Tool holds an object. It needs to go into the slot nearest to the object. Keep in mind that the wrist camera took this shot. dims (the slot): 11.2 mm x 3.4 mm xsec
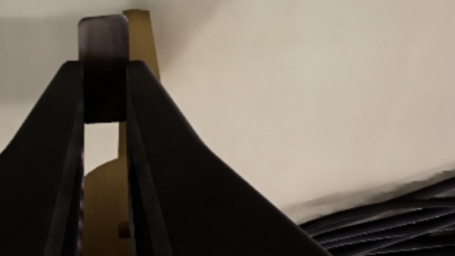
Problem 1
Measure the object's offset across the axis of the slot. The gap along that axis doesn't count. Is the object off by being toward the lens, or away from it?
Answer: Away from the lens, 13.2 mm.
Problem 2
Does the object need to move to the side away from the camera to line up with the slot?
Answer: No
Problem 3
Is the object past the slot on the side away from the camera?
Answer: Yes
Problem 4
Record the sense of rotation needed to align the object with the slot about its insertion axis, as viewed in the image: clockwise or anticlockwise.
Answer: clockwise
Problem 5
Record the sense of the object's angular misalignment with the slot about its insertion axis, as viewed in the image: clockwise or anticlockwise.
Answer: anticlockwise
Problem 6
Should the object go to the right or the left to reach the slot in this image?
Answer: The right
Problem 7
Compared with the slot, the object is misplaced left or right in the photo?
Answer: Left
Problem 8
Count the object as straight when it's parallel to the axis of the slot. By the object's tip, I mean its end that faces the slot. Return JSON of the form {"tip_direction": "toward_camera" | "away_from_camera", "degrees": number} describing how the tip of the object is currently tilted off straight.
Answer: {"tip_direction": "toward_camera", "degrees": 16}
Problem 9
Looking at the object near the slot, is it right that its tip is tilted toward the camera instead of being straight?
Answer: Yes
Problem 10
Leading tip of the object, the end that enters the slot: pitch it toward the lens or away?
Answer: Away
